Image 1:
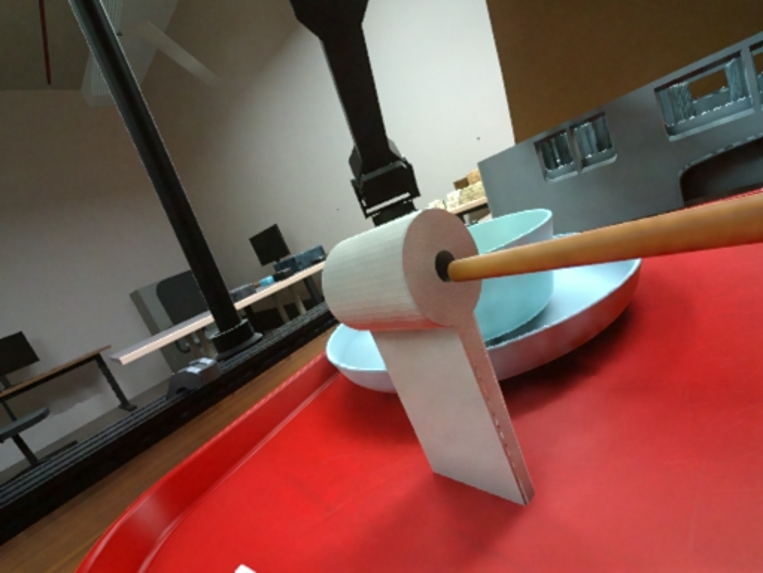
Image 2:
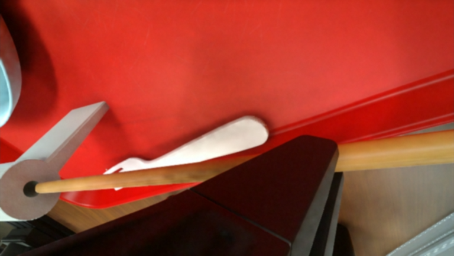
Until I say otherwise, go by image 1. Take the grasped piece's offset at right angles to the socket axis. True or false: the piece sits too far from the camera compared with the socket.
False
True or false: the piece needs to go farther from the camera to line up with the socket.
True
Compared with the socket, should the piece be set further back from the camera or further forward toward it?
Further back
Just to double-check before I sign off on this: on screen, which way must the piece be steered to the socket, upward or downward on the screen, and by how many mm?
Upward, 2 mm
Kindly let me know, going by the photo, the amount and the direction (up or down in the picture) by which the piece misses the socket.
Down, 2 mm
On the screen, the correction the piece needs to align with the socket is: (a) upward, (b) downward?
(a) upward
